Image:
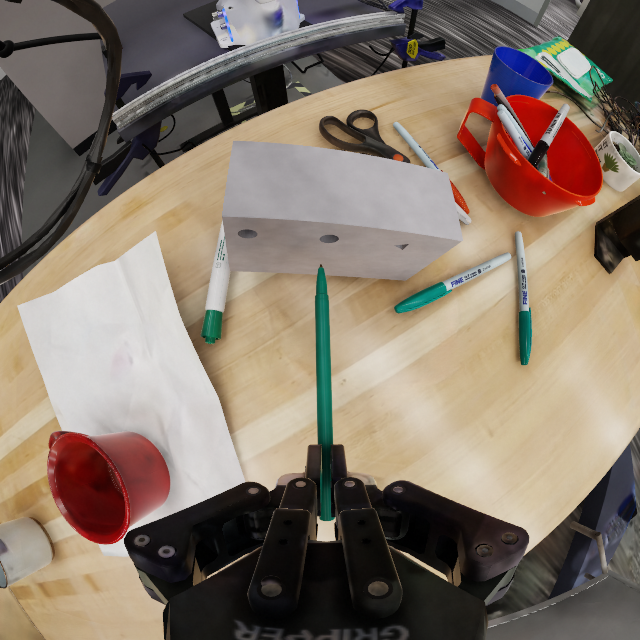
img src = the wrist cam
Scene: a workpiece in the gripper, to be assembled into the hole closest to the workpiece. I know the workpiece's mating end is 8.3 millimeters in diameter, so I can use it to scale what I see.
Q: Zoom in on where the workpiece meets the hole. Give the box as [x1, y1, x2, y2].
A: [260, 220, 380, 340]
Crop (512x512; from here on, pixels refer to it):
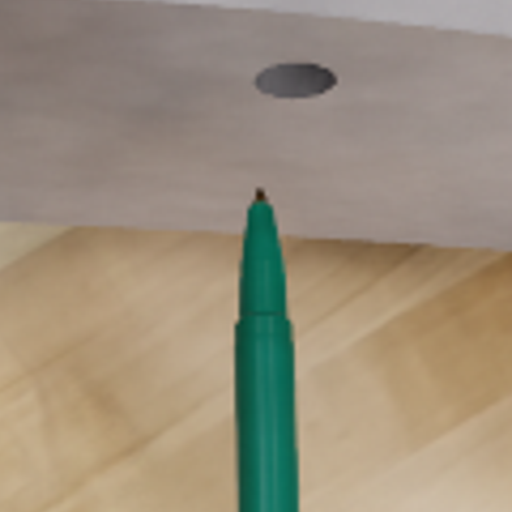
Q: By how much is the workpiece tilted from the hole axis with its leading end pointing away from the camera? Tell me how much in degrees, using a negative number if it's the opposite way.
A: +7
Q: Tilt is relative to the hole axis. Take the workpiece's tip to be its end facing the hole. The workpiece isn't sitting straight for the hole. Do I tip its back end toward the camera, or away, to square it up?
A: Away
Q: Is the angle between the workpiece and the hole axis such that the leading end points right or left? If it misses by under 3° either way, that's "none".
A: none
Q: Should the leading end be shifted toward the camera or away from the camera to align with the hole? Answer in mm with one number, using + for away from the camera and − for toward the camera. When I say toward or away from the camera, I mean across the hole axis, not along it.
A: +1
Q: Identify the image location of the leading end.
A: [260, 188]
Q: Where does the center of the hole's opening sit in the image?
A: [295, 81]
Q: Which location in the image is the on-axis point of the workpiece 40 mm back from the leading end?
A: [267, 453]
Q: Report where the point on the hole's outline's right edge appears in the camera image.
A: [336, 80]
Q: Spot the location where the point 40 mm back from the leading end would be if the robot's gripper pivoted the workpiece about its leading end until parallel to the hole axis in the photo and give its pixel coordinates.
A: [266, 461]
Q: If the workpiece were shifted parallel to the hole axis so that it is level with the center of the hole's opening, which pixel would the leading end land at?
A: [257, 80]
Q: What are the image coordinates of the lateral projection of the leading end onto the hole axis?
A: [299, 188]
